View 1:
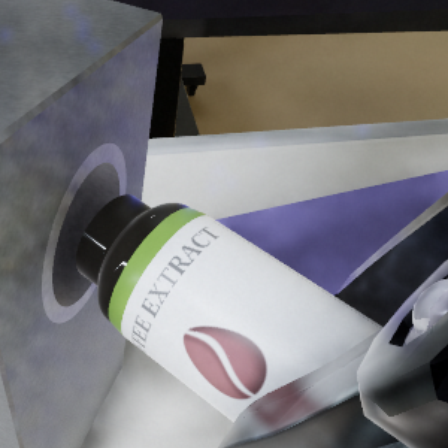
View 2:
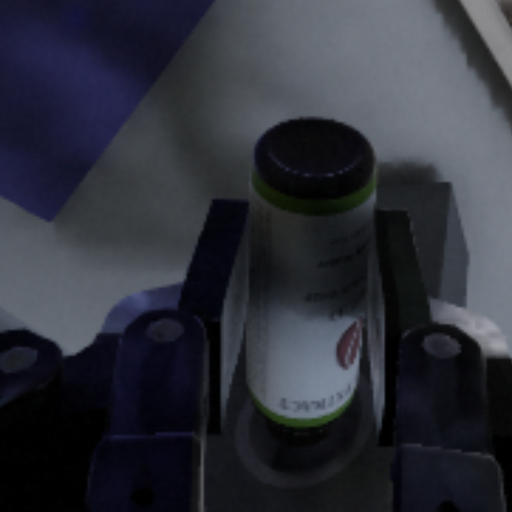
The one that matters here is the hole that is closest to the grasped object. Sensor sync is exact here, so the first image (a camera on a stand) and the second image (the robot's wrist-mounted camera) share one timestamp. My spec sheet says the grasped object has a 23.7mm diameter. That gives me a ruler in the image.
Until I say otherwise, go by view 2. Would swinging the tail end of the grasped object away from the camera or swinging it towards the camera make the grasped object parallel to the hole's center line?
Away
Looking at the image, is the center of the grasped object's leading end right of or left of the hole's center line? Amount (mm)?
Left, 0.8 mm
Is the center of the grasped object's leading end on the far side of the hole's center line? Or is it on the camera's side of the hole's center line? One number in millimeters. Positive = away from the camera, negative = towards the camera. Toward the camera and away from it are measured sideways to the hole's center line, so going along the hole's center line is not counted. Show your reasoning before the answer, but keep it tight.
View 2: leading end at (299, 413), hole at (304, 417)
View 1: leading end at (109, 236), hole at (89, 237)
Let g be the gap along the axis, d the offset away from view 2's camera, and s the offset to the right in view 2
s ≈ -0.8 mm
In view 2 it looks 1.1 mm out along the axis: 0.66 g + 0.75 d = 1.1
In view 1 it looks 3.1 mm out along the axis: 0.94 g + 0.32 d - 0.08 s = 3.1
Solving: g = 3.9 mm, d = -2.0 mm
So: -2.0
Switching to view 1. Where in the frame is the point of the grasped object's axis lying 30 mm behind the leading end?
(254, 339)
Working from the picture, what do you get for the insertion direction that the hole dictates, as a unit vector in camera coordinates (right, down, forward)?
[-0.93, -0.34, 0.15]
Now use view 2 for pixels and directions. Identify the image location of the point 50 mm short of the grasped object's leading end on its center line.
(310, 233)
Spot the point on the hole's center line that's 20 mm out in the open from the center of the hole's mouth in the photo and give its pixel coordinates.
(280, 354)
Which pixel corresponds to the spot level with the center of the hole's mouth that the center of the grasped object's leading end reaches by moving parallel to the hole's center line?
(304, 425)
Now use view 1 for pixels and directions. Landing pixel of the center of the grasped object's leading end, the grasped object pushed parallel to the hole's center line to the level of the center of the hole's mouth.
(88, 229)
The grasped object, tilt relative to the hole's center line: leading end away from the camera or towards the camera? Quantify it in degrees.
Away, 11 deg
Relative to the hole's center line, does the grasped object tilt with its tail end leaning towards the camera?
Yes
